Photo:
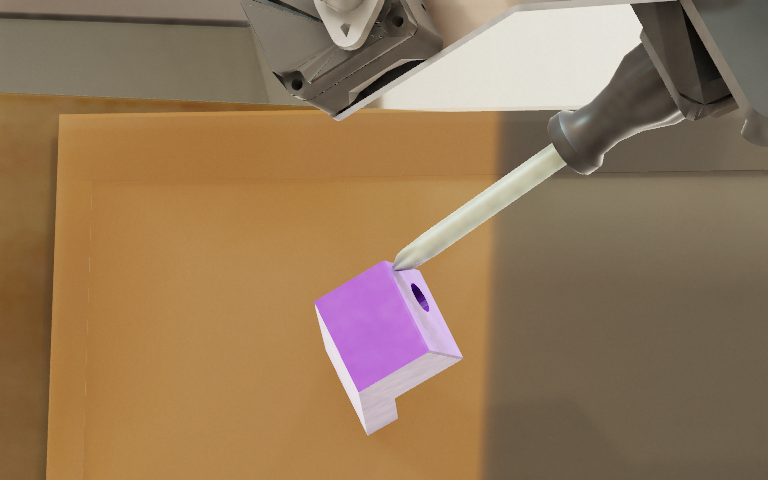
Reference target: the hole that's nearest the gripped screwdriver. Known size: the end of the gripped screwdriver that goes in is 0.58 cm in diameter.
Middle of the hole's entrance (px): (420,297)
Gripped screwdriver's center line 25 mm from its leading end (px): (475,212)
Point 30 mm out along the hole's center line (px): (527,234)
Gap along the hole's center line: 0.2 mm
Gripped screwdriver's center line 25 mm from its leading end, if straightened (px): (484,215)
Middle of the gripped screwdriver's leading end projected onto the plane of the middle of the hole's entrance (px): (393,269)
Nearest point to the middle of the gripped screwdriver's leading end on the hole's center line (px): (421,297)
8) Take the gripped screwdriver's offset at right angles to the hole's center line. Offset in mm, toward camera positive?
7.6 mm
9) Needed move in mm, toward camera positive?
-7.6 mm
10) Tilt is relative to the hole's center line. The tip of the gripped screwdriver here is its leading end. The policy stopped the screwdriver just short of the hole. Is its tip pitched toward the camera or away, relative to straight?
Its tip is pitched away from the camera.
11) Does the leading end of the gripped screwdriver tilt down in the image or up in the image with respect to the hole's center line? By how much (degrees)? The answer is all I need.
3.8 degrees down
